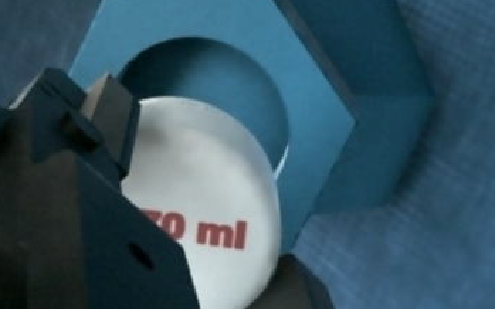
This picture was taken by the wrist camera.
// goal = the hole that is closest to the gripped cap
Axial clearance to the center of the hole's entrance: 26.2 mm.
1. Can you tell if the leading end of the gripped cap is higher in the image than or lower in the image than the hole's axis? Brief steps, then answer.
Leading end at (175, 191), hole at (194, 129)
Gap along the axis ≈ 26.2 mm
Pushed straight in, it lands at (195, 153)
Its miss has a component of 24.0 px toward the bottom of the picture
Scale that way ≈ 5.28 px/mm
Offset = 24.0 / 5.28 = 4.5 mm
So: lower
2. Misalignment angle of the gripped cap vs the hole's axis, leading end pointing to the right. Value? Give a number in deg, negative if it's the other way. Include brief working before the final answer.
Leading end at (175, 191)
10 mm back along its center line: (171, 217)
If it were straight, that would be at (165, 209)
The difference has a component of 5.9 px to the right
At about 6.63 px/mm, that's 5.9 / 6.63 = 0.9 mm
Its rear end leans asin(0.9 / 10) = 5° that way, so its leading end points to the left
So: -5
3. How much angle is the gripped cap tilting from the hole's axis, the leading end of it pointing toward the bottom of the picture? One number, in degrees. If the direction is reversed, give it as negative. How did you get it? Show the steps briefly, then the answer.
Leading end at (175, 191)
10 mm back along its center line: (171, 217)
If it were straight, that would be at (165, 209)
The difference has a component of 8.0 px toward the bottom of the picture
At about 6.51 px/mm, that's 8.0 / 6.51 = 1.2 mm
Its rear end leans asin(1.2 / 10) = 7° that way, so its leading end points toward the top of the picture
So: -7
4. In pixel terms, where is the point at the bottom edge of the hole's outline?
(193, 221)
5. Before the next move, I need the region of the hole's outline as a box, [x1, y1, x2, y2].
[102, 36, 288, 220]
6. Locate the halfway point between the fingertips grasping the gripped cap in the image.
(164, 238)
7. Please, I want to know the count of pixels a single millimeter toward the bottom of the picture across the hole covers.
5.3
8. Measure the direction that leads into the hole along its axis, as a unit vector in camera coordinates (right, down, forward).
[0.18, -0.11, 0.98]
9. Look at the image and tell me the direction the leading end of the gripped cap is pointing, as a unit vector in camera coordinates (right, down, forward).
[0.09, -0.23, 0.97]
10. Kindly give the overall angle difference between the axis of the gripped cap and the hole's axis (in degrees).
9 degrees
